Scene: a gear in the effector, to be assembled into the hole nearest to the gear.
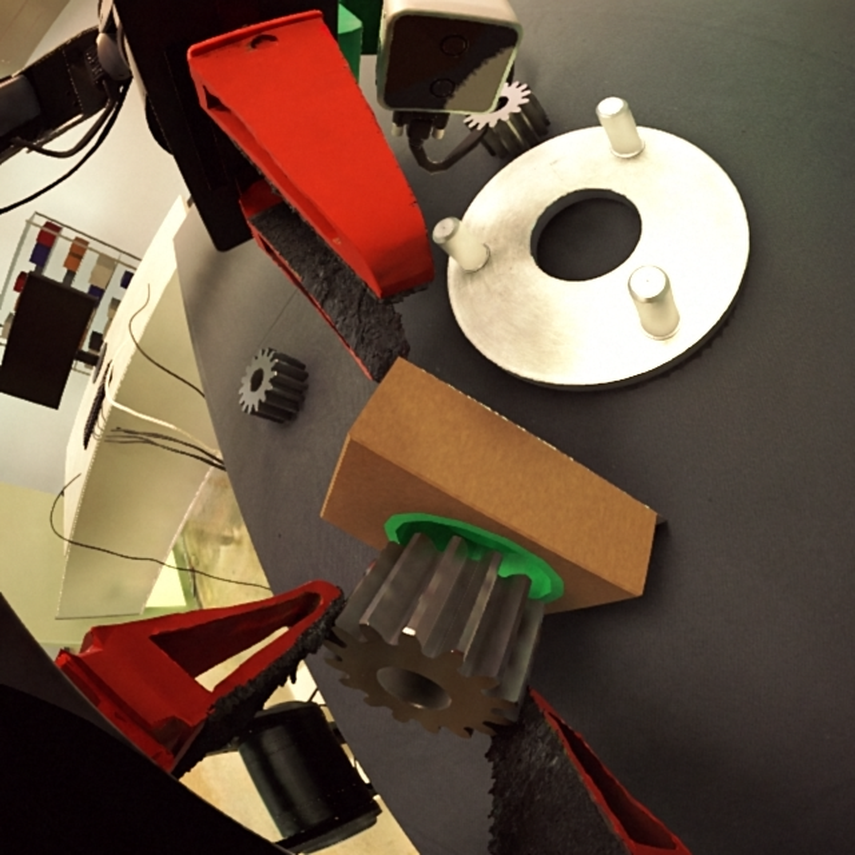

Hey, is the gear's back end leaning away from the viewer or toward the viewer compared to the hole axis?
Toward

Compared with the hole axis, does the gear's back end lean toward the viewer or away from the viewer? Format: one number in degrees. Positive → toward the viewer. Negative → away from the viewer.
24

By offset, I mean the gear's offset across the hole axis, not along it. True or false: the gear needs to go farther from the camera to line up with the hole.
True

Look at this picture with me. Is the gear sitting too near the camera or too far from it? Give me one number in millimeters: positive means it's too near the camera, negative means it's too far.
+10.1 mm

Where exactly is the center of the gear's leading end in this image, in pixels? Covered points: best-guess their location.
(455, 601)

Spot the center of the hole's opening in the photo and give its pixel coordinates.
(471, 565)

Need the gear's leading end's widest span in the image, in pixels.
181 px

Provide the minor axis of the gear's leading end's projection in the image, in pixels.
110 px

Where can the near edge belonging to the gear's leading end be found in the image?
(480, 542)

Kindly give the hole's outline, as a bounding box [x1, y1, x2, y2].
[396, 521, 550, 599]

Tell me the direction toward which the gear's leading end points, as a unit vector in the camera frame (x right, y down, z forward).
[0.37, -0.45, 0.82]

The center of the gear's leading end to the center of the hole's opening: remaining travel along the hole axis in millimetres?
13.3 mm

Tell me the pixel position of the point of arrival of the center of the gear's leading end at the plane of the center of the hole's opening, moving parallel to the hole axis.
(475, 552)

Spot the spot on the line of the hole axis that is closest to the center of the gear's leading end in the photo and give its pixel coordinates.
(452, 609)
